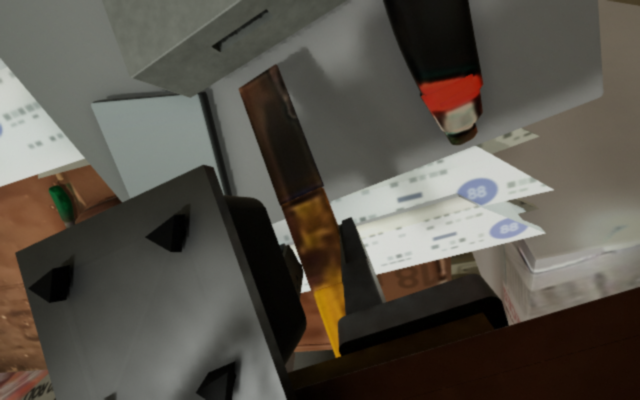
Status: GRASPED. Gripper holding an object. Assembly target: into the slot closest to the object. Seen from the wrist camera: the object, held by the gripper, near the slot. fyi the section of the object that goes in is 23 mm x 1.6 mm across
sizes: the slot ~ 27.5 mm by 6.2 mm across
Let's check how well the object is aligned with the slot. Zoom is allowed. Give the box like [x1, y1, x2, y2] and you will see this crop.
[120, 0, 460, 340]
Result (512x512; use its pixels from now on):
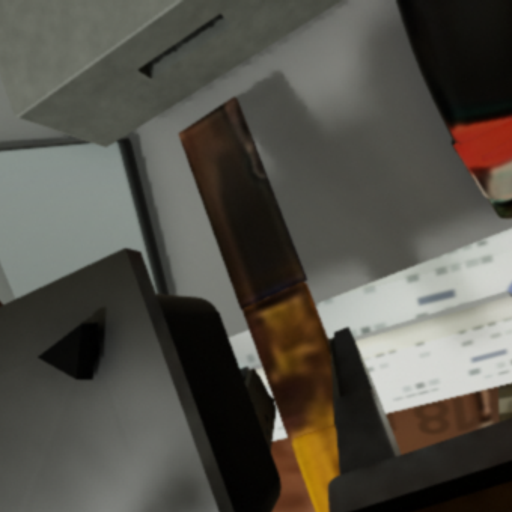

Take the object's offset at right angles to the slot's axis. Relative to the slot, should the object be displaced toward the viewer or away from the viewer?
Toward the viewer

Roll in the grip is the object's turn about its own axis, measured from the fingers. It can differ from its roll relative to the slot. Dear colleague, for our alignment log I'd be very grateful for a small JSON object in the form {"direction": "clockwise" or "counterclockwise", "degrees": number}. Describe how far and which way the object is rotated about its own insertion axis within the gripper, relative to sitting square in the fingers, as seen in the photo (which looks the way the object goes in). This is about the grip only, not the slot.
{"direction": "counterclockwise", "degrees": 9}

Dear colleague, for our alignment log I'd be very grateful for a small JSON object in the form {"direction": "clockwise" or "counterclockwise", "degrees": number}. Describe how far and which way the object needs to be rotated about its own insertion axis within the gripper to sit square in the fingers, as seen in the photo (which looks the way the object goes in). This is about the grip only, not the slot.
{"direction": "clockwise", "degrees": 9}

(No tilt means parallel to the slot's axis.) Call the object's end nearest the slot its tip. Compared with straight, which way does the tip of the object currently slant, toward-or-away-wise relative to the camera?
Away from the camera

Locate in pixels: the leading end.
[206, 116]

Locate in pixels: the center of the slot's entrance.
[183, 48]

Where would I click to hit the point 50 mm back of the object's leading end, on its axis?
[259, 257]

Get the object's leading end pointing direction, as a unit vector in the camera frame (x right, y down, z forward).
[-0.35, -0.92, 0.16]

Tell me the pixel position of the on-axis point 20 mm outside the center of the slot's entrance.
[210, 116]

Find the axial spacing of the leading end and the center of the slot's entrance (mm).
7.3 mm

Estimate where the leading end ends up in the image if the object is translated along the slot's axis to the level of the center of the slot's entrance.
[198, 95]
